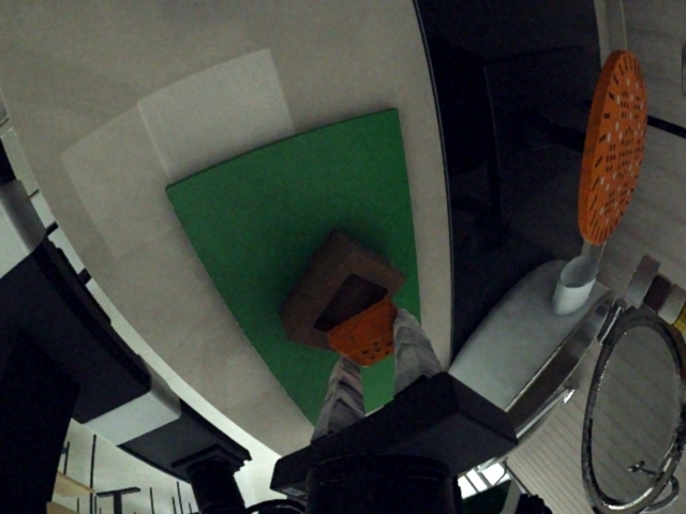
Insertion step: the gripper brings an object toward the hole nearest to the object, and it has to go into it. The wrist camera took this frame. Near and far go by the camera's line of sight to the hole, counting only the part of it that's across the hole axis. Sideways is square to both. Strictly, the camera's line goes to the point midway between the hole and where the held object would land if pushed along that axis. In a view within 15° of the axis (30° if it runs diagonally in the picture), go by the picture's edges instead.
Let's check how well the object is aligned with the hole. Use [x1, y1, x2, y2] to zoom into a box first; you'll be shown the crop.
[280, 220, 450, 390]
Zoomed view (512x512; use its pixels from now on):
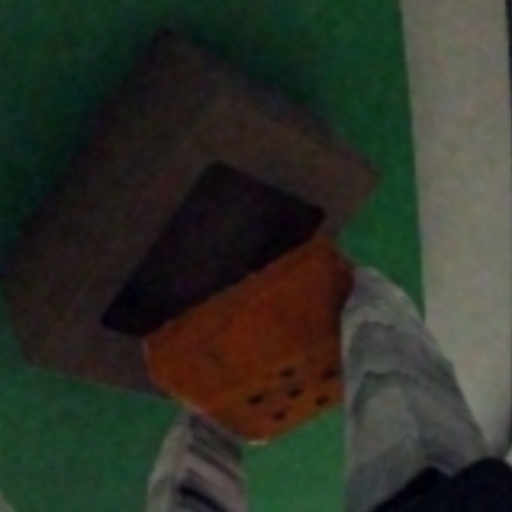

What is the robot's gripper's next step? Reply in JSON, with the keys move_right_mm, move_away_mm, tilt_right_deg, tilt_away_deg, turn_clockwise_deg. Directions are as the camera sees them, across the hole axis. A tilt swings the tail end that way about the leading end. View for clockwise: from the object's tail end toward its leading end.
{"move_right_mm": -3.0, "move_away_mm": -6.7, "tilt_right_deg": 15, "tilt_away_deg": -2, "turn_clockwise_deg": -17}

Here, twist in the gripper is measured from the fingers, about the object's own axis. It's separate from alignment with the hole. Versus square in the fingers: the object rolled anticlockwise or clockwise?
clockwise

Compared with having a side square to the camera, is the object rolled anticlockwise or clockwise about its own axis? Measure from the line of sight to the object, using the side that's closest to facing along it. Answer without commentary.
anticlockwise
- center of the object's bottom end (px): [270, 320]
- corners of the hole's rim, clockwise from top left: [212, 157], [330, 212], [218, 359], [94, 325]
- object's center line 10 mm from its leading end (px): [283, 357]
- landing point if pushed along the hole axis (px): [238, 277]
